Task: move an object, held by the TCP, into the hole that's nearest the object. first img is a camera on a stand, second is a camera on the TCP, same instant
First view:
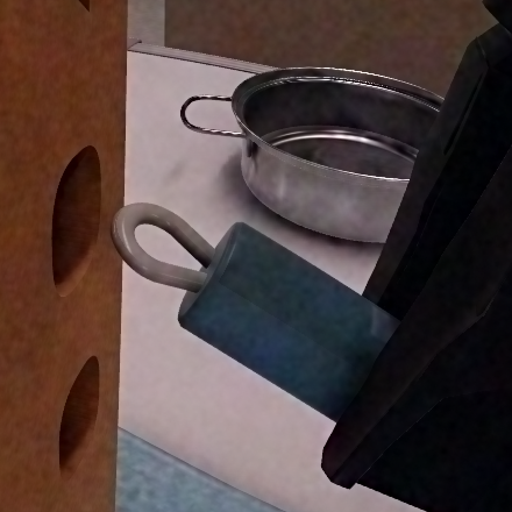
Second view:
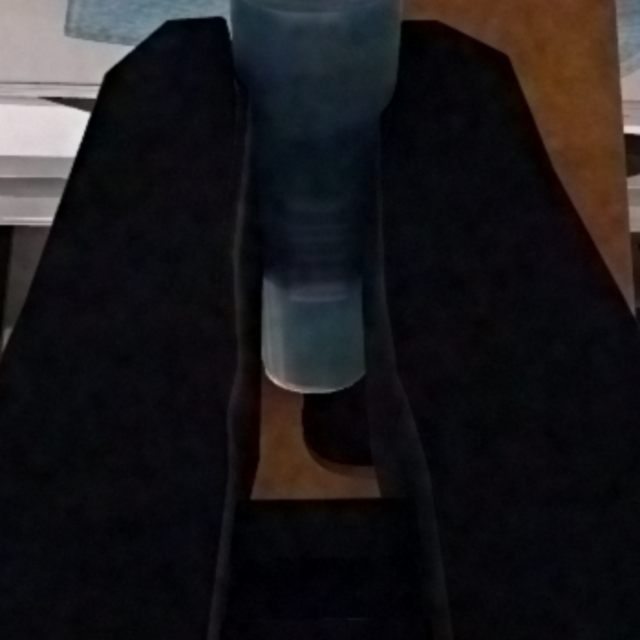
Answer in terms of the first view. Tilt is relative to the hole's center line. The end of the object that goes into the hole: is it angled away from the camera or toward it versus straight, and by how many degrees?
Toward the camera, 15°
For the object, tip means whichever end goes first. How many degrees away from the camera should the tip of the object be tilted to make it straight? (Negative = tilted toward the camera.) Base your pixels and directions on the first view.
15°
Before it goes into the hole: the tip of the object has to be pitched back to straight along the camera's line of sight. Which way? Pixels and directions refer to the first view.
Away from the lens
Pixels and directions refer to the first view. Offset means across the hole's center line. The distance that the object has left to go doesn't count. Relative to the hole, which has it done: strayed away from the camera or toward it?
away
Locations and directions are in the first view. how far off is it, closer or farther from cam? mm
farther, 6 mm
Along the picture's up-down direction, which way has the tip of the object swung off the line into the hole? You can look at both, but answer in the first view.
Upward
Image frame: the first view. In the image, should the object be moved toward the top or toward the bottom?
Bottom
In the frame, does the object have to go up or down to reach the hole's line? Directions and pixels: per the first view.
It has to go down in the frame.
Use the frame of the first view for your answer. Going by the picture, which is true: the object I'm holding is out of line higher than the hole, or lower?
higher
